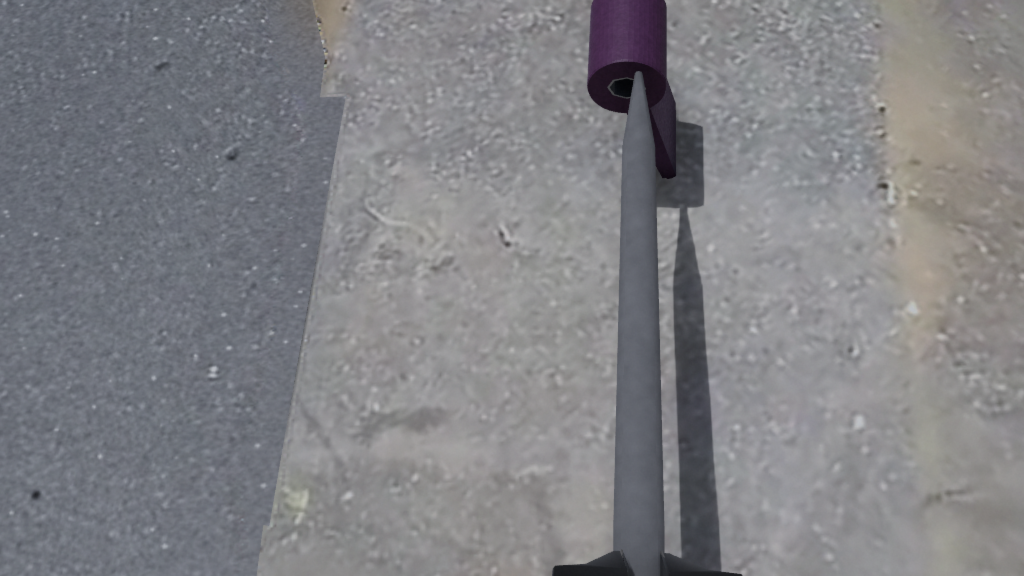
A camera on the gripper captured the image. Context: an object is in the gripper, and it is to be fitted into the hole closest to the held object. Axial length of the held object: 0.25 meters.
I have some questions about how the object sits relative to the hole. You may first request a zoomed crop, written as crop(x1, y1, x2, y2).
crop(580, 20, 730, 170)
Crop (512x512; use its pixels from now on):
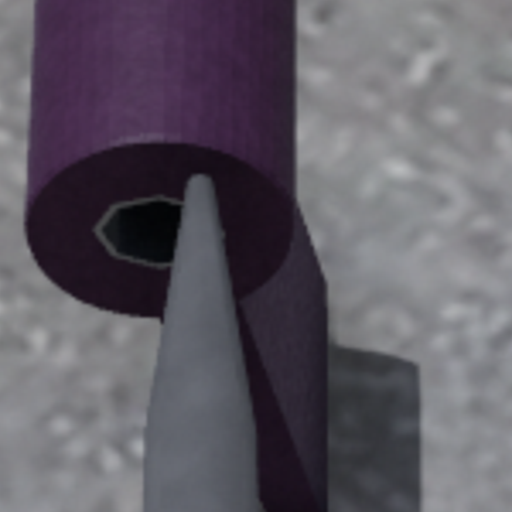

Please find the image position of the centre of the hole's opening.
(159, 232)

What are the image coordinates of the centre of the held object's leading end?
(200, 183)

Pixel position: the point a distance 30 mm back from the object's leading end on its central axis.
(199, 483)

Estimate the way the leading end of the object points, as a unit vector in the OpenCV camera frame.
[0.06, -0.82, 0.58]

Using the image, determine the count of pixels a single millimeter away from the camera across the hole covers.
8.6

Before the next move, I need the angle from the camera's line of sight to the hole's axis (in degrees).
49°

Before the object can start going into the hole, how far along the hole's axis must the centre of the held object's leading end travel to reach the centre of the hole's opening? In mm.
0.9 mm

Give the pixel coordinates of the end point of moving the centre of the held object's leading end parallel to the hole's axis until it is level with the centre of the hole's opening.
(200, 175)

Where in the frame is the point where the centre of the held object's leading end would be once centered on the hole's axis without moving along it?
(159, 240)

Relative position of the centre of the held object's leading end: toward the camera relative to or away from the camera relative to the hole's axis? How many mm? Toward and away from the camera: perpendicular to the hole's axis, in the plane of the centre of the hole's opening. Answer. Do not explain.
Toward, 6.5 mm

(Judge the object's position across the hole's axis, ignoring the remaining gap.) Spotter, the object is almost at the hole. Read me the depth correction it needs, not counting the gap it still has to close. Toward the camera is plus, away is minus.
-6.5 mm

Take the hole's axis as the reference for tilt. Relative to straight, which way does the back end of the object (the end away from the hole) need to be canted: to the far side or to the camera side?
Far side

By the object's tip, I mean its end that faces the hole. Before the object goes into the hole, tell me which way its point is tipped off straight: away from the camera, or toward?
Away

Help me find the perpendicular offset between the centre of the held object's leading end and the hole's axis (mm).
7.2 mm
